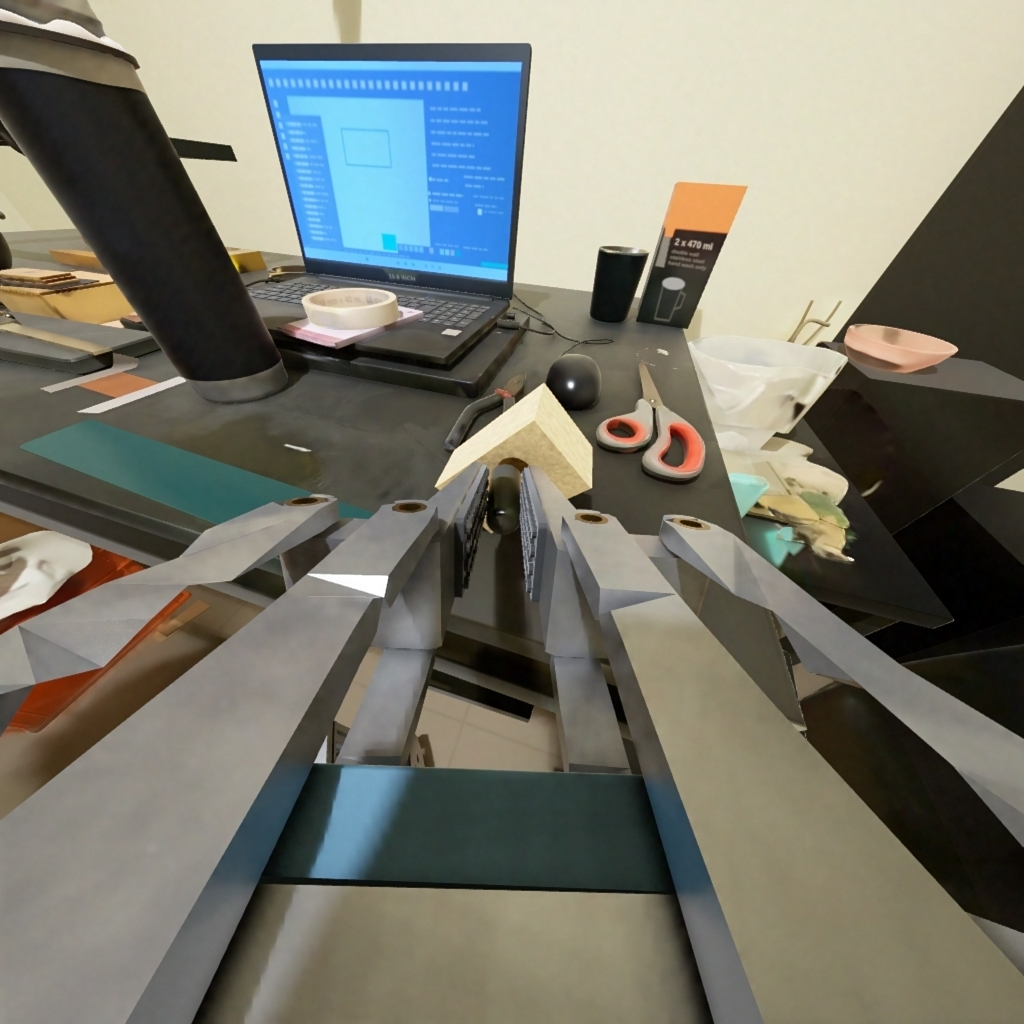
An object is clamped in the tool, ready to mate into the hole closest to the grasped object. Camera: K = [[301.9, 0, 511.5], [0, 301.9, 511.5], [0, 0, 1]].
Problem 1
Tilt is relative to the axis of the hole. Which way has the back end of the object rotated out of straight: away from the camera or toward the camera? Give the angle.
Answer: Toward the camera, 6°
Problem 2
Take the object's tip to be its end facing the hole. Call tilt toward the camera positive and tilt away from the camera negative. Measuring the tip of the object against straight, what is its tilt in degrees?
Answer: -6°
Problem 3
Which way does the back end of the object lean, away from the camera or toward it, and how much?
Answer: Toward the camera, 6 degrees.
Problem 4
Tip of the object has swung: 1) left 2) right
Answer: 1
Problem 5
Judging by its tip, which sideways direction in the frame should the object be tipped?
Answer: Right
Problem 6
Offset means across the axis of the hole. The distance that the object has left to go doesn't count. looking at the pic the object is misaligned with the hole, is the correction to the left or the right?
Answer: to the right
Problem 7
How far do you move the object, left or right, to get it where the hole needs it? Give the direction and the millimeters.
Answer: 3 mm right
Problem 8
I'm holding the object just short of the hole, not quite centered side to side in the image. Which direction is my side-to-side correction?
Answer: Rightward.
